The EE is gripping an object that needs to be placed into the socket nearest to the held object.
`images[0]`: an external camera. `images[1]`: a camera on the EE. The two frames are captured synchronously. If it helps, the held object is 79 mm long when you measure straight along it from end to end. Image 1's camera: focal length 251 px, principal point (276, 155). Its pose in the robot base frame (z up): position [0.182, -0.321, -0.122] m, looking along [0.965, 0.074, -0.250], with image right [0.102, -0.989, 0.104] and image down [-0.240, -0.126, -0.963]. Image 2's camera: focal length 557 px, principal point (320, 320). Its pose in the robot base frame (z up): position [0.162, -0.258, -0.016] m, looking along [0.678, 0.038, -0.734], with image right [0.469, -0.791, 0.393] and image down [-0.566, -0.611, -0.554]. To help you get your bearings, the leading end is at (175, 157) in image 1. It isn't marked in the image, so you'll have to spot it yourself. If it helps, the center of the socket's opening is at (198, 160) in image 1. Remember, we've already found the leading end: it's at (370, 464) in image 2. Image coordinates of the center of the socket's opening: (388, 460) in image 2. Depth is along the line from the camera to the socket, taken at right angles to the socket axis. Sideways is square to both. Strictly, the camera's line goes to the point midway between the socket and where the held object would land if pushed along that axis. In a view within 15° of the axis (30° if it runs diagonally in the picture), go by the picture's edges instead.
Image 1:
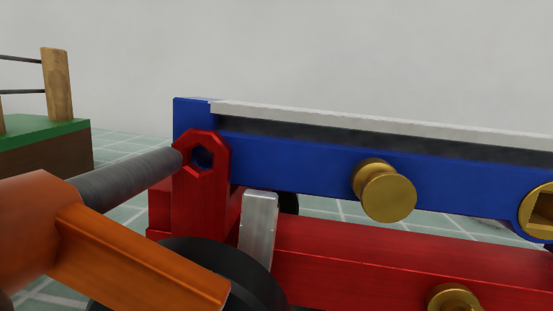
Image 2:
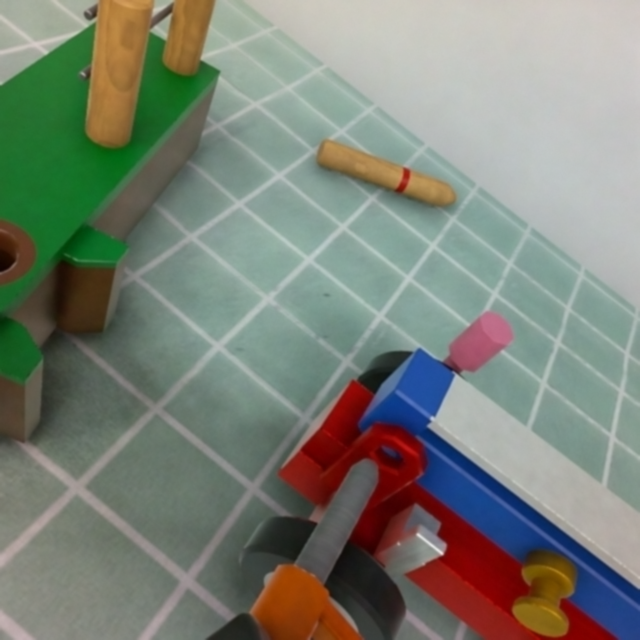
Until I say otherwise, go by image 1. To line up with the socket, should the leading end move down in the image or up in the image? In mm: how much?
4.3 mm down

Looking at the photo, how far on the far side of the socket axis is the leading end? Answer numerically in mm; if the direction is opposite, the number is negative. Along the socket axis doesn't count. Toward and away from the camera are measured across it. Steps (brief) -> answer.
Image 1: leading end at (175, 157), socket at (198, 160)
Image 2: leading end at (370, 464), socket at (388, 460)
Let g be the gap along the axis, d the offset away from image 1's camera, and s the offset downward in image 1
s ≈ -4.3 mm
In image 1 it looks 4.8 mm out along the axis: 0.46 g + 0.89 d + 0.05 s = 4.8
In image 2 it looks 3.3 mm out along the axis: 0.82 g + 0.2 d + 0.54 s = 3.3
Solving: g = 6.3 mm, d = 2.4 mm
=> 2.4

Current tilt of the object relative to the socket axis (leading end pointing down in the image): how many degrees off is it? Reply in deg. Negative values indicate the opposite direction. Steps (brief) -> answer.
Leading end at (175, 157)
30 mm back along its center line: (90, 195)
If it were straight, that would be at (92, 198)
The difference has a component of 3.7 px up in the image
At about 5.78 px/mm, that's 3.7 / 5.78 = 0.6 mm
Its tail end leans asin(0.6 / 30) = 1° that way, so its leading end points down in the image
=> 1

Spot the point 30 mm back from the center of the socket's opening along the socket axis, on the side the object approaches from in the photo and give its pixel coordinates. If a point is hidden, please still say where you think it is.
(138, 198)

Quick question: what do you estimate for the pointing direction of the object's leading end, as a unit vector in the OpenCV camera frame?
[0.11, -0.22, 0.97]

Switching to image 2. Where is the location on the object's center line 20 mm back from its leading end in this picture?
(337, 522)

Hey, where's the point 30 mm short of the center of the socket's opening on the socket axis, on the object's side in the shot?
(341, 549)

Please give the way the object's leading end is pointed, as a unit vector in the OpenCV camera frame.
[0.47, -0.55, 0.69]

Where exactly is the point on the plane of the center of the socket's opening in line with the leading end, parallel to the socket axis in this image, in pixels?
(379, 447)

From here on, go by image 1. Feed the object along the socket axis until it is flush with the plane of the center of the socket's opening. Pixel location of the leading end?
(185, 152)

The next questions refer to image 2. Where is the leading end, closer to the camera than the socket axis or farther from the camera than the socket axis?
Closer

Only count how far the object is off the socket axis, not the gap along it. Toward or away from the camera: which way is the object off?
Toward the camera

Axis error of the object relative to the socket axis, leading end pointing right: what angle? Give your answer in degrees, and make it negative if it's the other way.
0

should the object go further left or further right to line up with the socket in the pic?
further right
